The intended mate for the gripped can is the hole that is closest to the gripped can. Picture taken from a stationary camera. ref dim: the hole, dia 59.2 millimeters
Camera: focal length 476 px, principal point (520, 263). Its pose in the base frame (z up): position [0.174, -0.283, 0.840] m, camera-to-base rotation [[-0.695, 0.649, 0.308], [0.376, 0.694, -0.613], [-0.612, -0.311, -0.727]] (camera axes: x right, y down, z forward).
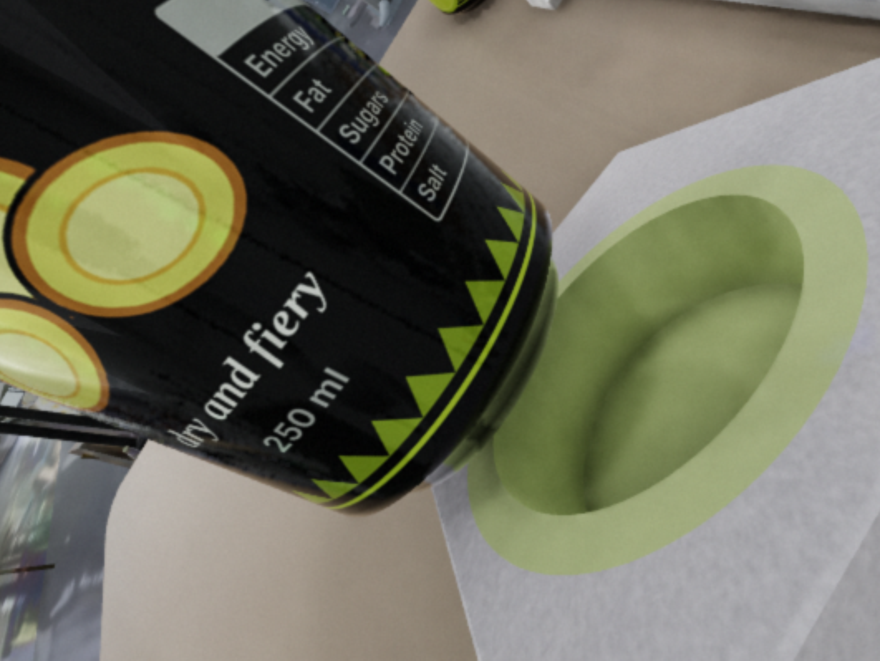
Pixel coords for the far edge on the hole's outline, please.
(556, 299)

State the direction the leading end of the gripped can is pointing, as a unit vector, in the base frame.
[-0.03, 0.41, -0.91]

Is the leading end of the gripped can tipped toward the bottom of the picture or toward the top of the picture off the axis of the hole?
up

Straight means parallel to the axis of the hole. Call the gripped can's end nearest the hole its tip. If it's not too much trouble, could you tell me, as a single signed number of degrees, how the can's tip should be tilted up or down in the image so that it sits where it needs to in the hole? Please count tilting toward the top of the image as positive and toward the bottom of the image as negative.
-5°

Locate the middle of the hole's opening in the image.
(617, 330)

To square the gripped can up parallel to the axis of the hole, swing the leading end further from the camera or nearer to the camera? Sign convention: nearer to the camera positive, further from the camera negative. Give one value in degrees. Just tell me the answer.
8

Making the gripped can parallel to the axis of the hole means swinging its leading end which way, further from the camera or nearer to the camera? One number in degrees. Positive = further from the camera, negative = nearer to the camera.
-8

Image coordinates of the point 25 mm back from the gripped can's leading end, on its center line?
(339, 277)

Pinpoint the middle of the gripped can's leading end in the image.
(465, 354)

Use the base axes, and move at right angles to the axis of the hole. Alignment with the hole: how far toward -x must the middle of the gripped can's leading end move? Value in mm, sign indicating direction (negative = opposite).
22.9

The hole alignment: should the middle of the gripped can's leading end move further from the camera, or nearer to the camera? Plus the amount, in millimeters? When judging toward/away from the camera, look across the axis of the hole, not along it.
12.3 mm nearer

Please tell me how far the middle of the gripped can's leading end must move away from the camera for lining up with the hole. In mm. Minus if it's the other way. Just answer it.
-12.3

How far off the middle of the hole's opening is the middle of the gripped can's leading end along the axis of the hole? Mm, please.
13.3 mm

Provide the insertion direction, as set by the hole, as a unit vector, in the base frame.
[0.00, 0.56, -0.83]

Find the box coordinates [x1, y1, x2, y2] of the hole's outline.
[493, 195, 804, 515]

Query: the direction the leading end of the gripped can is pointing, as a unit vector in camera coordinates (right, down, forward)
[0.73, 0.55, 0.40]
